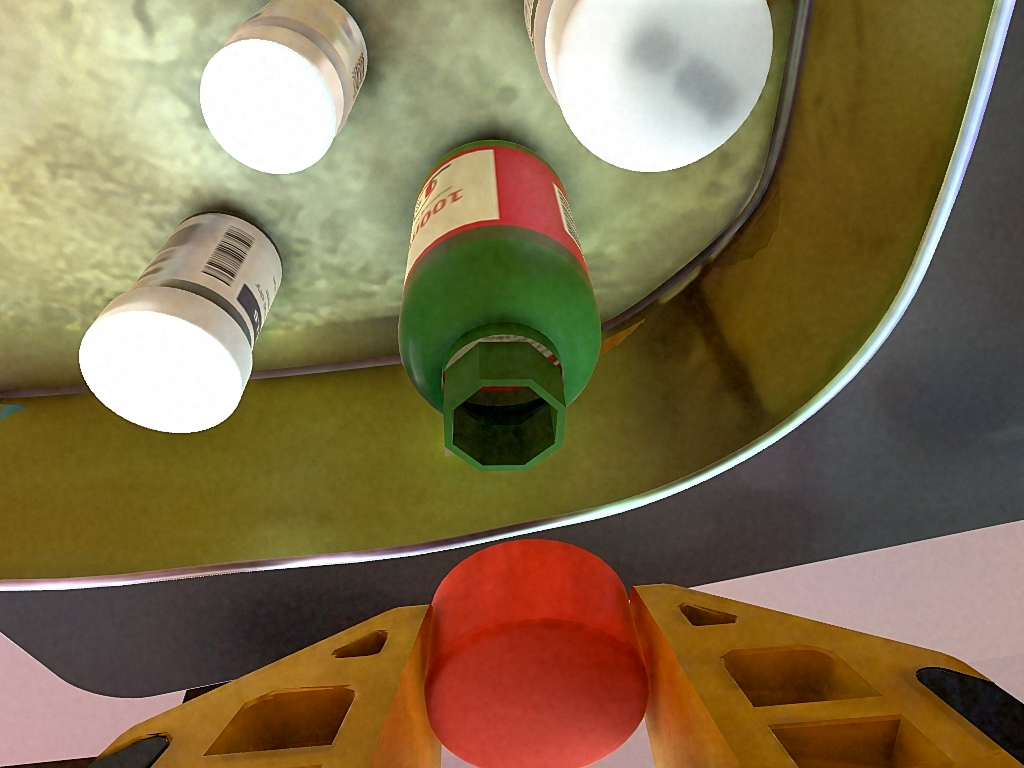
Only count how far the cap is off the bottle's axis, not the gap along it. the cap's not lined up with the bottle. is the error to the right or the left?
to the right
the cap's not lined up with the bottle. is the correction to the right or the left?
to the left
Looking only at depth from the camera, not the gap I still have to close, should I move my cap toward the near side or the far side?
Toward the near side.
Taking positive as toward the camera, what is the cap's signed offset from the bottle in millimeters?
-5.1 mm
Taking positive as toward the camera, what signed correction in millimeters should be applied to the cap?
+5.1 mm
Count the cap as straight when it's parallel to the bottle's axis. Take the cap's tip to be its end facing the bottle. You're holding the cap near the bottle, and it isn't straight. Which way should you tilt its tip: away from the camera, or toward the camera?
toward
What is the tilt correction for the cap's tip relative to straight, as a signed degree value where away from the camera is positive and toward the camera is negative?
-11°
